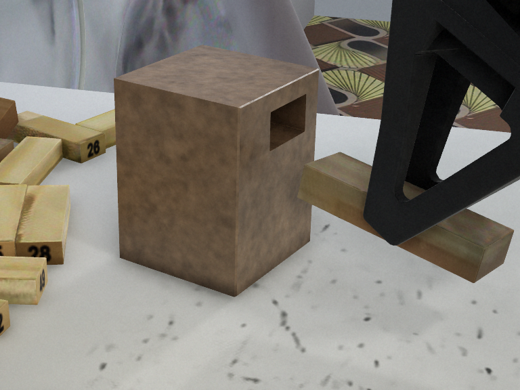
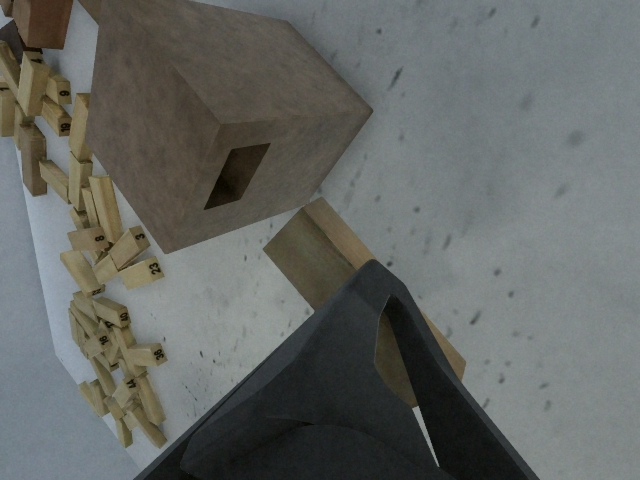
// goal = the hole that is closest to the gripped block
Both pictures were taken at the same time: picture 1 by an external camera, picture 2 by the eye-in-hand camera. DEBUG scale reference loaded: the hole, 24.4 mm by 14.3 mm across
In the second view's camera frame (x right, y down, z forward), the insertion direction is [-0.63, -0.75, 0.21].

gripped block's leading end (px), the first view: (318, 173)
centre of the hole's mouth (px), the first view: (288, 122)
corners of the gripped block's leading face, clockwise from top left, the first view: (303, 163), (340, 151), (332, 183), (296, 197)
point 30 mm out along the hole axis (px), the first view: (365, 140)
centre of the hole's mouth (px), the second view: (236, 177)
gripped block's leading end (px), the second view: (291, 222)
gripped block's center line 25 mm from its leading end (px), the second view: (343, 283)
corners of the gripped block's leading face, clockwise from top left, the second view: (302, 206), (322, 195), (282, 236), (261, 249)
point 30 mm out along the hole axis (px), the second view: (300, 257)
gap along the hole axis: 16.5 mm
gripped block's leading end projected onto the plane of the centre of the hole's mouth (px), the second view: (260, 184)
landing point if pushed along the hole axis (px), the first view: (277, 163)

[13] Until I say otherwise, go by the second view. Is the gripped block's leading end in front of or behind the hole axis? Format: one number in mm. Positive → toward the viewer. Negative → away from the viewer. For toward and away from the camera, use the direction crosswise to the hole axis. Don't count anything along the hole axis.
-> -14.2

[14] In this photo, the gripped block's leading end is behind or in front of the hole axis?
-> behind

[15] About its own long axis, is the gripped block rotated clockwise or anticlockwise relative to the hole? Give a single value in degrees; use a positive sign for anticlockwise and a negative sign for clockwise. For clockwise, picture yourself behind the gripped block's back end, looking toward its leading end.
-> -5

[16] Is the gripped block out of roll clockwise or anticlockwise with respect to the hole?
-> clockwise

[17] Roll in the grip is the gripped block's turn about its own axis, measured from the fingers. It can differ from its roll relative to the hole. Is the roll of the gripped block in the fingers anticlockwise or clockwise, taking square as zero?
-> anticlockwise

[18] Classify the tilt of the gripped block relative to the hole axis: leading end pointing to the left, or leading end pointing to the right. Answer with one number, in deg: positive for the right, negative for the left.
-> -1

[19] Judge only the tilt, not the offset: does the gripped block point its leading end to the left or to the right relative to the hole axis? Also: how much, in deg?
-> left, 1 degree

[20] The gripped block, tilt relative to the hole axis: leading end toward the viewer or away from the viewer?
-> toward

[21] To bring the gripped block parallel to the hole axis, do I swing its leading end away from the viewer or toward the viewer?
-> away

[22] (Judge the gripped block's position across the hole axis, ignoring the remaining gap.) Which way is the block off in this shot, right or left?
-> It's off to the right.

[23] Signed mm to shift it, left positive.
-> 4.2 mm

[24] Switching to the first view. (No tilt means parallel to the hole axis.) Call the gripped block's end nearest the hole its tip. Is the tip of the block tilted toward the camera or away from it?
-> away

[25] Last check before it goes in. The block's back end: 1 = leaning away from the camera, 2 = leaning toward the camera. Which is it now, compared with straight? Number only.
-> 2
